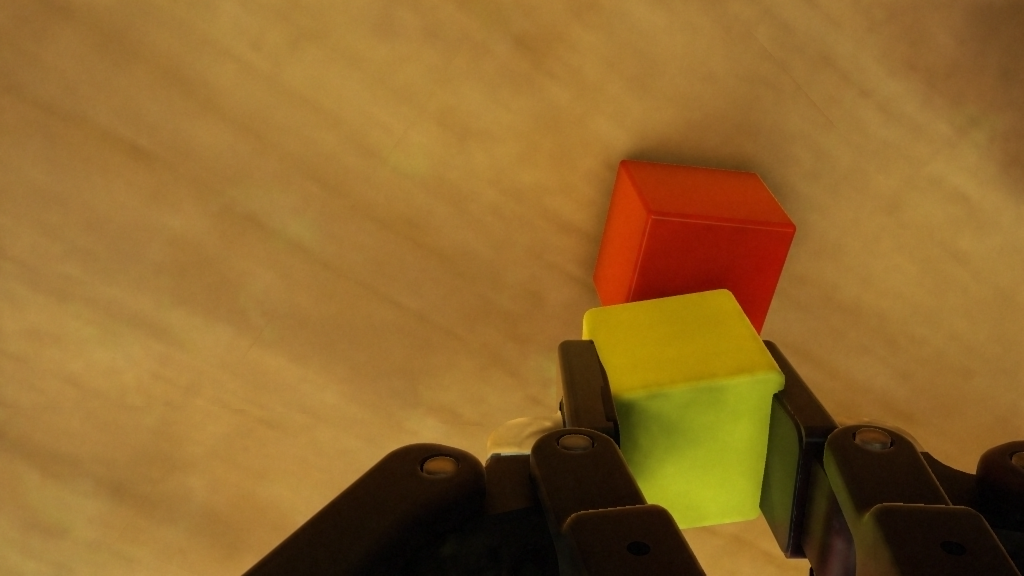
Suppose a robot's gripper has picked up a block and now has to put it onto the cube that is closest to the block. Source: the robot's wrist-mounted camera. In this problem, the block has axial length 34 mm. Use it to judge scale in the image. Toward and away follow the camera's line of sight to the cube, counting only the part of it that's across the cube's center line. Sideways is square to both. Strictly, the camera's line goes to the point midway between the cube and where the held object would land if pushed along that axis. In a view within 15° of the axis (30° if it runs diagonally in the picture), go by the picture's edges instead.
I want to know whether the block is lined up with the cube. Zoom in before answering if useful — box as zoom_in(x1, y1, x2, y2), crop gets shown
zoom_in(370, 66, 880, 576)
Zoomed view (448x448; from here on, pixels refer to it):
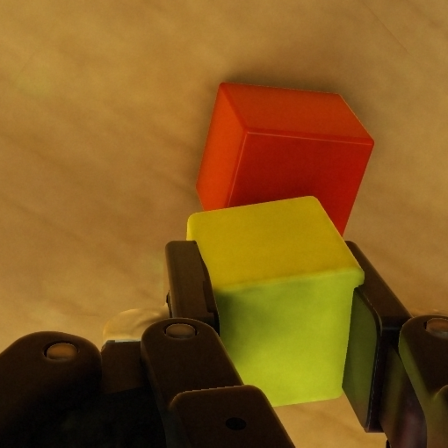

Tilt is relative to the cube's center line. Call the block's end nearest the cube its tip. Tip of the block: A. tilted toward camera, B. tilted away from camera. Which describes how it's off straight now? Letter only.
B
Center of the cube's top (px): (294, 195)
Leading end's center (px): (247, 260)
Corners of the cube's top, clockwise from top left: (243, 129), (377, 140), (339, 253), (215, 246)
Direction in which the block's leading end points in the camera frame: [-0.02, -0.39, 0.92]
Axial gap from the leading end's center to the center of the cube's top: 18.8 mm
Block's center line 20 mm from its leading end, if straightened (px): (271, 318)
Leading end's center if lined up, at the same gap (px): (318, 238)
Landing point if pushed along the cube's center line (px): (229, 215)
